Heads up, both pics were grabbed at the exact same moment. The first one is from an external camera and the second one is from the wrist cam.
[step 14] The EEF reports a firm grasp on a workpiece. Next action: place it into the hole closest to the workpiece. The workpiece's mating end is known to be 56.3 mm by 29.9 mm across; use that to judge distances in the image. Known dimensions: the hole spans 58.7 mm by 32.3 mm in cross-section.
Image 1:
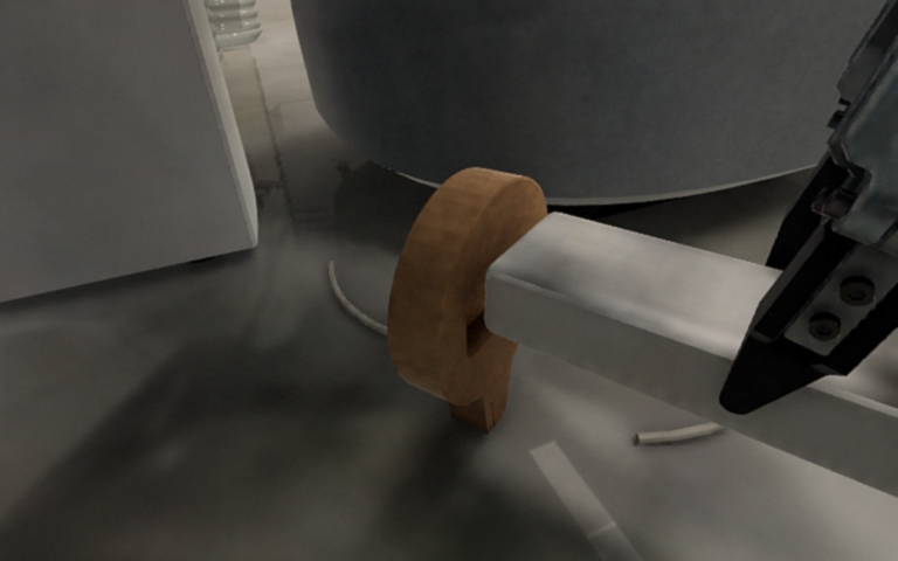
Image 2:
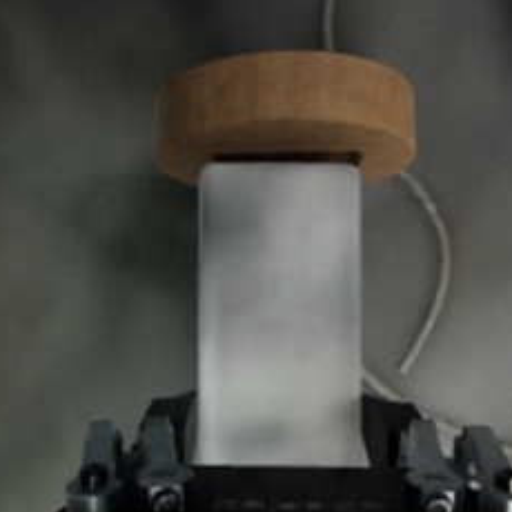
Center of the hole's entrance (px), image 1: x=501, y=294
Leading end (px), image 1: x=516, y=265
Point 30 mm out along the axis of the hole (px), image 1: x=569, y=316
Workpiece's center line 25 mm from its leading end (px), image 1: x=577, y=285
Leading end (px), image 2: x=279, y=171
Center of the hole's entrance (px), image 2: x=284, y=164
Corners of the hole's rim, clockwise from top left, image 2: x=205, y=154, x=366, y=150, x=354, y=174, x=213, y=177
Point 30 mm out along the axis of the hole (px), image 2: x=286, y=241
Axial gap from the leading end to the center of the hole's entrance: 7.5 mm
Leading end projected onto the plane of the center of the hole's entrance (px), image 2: x=278, y=150
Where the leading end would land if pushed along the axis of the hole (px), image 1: x=499, y=261
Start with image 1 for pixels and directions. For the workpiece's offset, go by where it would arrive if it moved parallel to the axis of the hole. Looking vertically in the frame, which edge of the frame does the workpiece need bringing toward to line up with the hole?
The bottom edge
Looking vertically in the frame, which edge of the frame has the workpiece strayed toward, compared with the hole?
The top edge
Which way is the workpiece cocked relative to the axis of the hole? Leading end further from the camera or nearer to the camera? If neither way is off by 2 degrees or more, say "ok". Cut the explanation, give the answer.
ok
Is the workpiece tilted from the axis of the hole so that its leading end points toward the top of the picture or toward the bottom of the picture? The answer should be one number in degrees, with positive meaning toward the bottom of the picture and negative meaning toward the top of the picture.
-2
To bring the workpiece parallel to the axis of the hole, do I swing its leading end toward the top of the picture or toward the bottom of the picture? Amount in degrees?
2 degrees down
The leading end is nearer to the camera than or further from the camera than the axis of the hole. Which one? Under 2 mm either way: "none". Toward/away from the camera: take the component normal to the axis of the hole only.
Nearer
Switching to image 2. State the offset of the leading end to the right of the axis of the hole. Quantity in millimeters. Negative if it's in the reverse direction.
-2.1
